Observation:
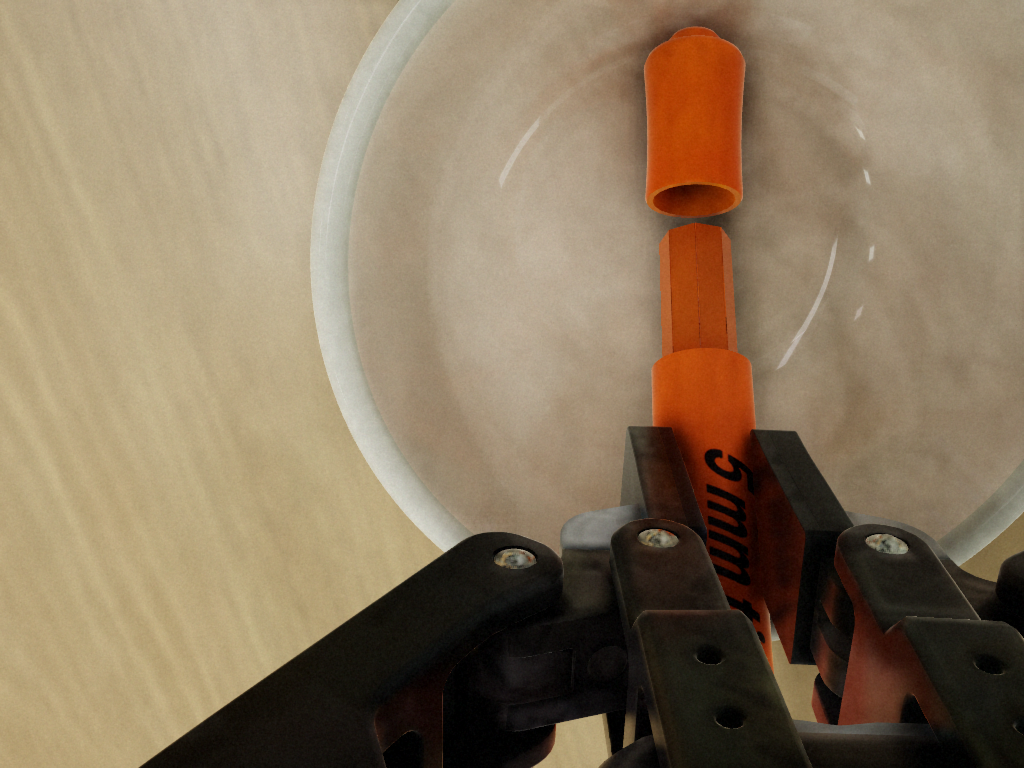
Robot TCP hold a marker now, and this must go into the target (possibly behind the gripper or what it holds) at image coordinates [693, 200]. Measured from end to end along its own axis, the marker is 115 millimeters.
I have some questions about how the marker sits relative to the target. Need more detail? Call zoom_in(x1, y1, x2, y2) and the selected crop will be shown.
zoom_in(540, 90, 860, 410)
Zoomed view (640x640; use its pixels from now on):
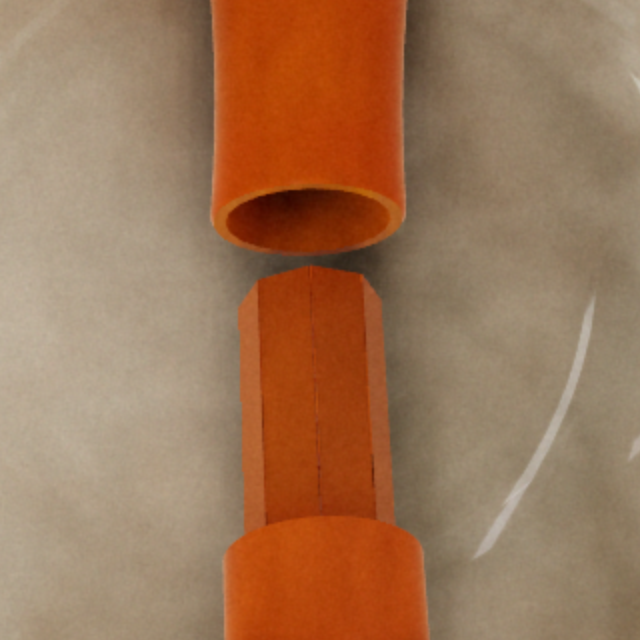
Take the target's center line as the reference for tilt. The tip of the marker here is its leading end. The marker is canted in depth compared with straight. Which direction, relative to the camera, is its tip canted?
Away from the camera
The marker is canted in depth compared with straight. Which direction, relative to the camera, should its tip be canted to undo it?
Toward the camera
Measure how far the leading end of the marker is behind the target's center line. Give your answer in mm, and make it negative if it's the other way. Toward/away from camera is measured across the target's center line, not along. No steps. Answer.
10
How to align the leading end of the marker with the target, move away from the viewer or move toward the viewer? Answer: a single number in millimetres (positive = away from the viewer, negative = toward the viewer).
-10
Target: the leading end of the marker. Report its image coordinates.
(309, 304)
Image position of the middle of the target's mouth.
(307, 221)
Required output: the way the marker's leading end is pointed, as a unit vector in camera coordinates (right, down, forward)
[0.04, -0.91, 0.41]
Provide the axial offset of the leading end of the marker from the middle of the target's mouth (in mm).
4 mm
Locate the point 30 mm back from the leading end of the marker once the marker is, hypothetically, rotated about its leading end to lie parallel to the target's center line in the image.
(307, 610)
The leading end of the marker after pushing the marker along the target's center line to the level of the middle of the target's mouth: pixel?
(309, 261)
